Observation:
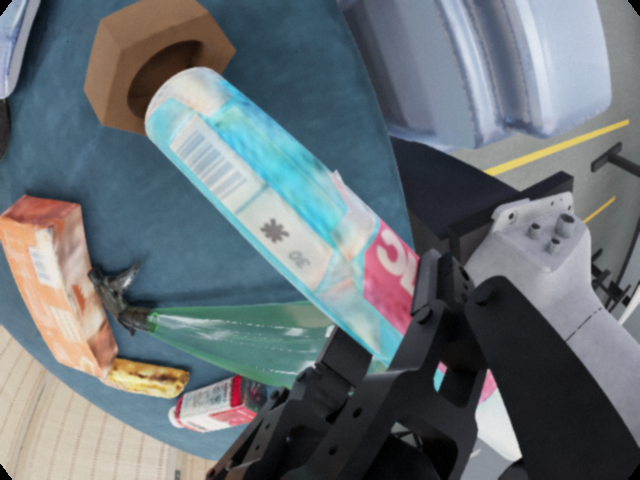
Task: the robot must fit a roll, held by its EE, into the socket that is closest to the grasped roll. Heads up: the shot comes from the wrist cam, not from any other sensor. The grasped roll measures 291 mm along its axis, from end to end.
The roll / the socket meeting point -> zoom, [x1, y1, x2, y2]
[30, 0, 420, 390]
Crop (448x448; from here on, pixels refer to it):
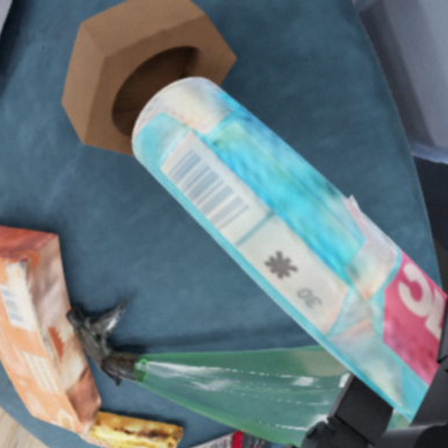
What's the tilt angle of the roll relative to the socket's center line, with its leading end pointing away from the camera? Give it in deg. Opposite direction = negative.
+7
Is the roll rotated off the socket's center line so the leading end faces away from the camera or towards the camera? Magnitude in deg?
7° away
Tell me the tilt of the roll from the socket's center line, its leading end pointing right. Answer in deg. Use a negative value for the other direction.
-6
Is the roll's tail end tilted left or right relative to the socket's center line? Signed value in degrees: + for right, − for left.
+6
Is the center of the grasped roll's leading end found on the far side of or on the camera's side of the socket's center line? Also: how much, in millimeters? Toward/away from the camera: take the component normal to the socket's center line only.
7.8 mm to the far side
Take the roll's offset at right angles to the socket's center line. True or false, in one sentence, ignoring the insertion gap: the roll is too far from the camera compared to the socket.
True, it is too far from the camera.
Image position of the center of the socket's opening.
[162, 93]
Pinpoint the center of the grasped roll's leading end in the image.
[174, 120]
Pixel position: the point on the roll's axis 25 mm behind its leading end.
[206, 150]
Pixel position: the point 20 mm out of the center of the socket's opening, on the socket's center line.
[185, 121]
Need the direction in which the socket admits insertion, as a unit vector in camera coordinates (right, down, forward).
[-0.64, -0.76, -0.12]
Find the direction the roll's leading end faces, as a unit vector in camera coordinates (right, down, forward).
[-0.72, -0.69, 0.00]
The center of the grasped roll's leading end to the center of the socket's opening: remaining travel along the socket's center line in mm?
10.6 mm
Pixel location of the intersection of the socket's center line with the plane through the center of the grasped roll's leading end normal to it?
[174, 107]
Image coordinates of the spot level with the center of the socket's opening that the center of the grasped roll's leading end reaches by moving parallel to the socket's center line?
[163, 106]
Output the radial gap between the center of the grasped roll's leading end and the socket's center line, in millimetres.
8.5
